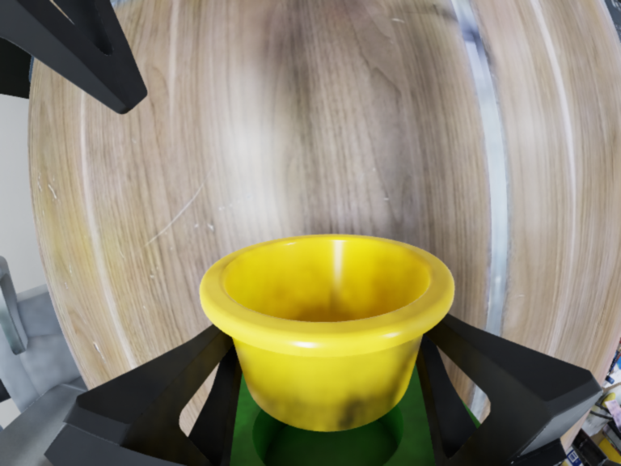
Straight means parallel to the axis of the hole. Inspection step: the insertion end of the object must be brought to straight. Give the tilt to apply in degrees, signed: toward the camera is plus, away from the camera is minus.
4.8°
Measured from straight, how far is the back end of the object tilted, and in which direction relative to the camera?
4.8°, toward the camera
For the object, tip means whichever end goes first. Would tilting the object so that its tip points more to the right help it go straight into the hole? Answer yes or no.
yes
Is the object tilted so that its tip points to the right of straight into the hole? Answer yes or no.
no
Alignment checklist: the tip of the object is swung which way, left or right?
left
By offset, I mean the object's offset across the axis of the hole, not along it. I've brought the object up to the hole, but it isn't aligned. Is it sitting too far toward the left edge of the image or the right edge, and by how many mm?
The right edge, 3.1 mm
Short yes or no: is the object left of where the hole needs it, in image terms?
No
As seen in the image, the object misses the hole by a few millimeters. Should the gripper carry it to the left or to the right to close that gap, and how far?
To the left, 3.1 mm
